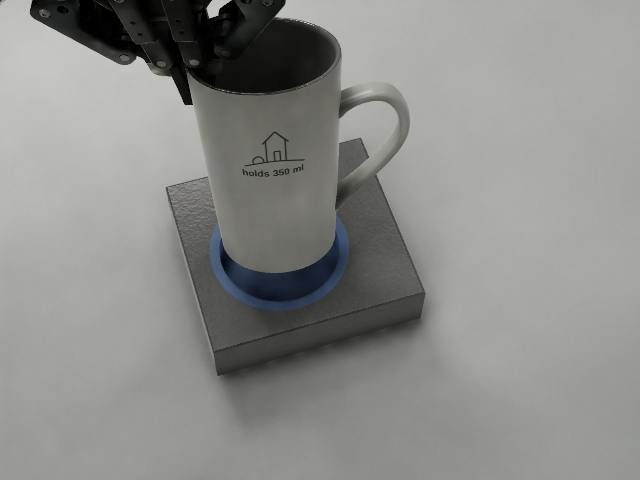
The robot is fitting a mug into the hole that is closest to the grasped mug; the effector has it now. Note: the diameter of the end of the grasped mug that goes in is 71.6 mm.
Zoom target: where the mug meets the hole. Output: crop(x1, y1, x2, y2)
crop(120, 10, 460, 350)
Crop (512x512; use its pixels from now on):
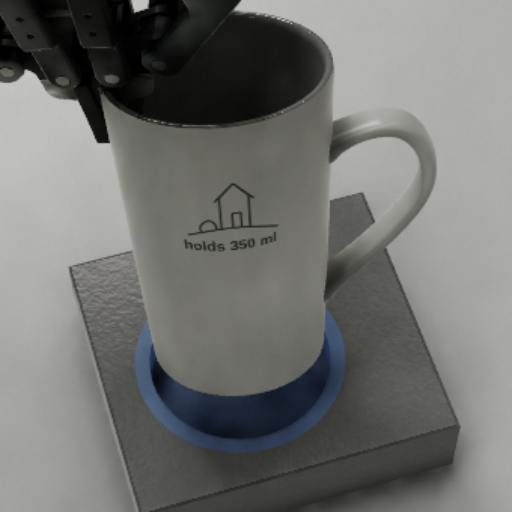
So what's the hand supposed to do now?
Swing the mug's rear end 20 degrees nearer to the camera, pivoting on its lower end. Then guide it straight in.
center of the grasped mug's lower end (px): (239,340)
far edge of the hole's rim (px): (236,282)
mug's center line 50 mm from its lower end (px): (230,241)
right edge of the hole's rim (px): (330,354)
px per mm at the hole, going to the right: 2.4
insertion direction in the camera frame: [-0.01, 0.51, 0.86]
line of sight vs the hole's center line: 30 degrees
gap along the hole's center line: 14.8 mm
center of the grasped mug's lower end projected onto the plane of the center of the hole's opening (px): (240,358)
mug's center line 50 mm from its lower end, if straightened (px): (236,274)
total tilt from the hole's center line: 20 degrees
